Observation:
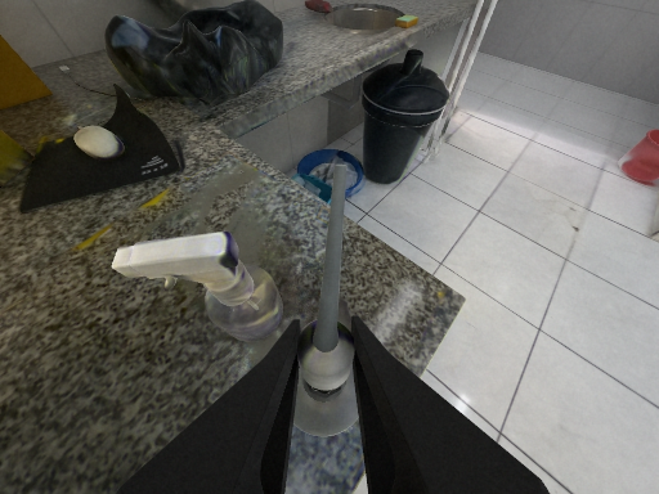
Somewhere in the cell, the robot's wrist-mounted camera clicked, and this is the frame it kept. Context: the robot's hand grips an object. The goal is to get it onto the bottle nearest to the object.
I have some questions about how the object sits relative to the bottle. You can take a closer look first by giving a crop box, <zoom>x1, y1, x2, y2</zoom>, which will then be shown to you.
<zoom>240, 250, 430, 440</zoom>
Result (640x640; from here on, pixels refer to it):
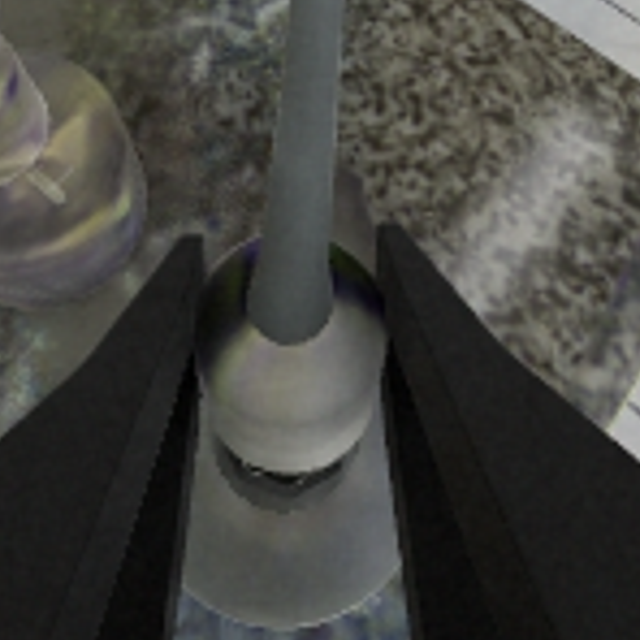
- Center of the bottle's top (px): (286, 416)
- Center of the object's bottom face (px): (290, 374)
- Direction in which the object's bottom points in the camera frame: [-0.01, 0.72, 0.69]

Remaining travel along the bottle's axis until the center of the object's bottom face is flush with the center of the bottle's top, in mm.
Unclear when looking along the axis: roughly 0 to 8 mm. A side view would settle it.
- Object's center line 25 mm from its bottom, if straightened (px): (293, 349)
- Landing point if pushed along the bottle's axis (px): (289, 377)

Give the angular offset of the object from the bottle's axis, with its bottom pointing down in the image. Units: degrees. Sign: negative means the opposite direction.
14

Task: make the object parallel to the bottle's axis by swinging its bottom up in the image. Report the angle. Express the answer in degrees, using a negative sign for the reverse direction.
14

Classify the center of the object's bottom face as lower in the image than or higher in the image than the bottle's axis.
Higher

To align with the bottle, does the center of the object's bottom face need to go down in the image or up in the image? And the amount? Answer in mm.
Down, 5 mm
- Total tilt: 14 deg
